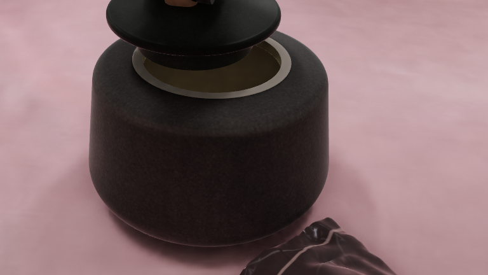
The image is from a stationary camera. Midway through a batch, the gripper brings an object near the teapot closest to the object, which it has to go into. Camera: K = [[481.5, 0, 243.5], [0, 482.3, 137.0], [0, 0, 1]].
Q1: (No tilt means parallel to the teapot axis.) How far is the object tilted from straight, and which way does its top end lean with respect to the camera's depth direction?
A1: 3 degrees, top end toward the camera
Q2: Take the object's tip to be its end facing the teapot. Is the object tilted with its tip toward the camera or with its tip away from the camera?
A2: It's tilted 3° with its tip away from the camera.
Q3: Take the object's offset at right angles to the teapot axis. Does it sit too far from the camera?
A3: Yes.
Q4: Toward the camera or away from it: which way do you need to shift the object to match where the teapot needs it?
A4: Toward
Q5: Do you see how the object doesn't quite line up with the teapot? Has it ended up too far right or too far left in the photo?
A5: It's ended up too far left.
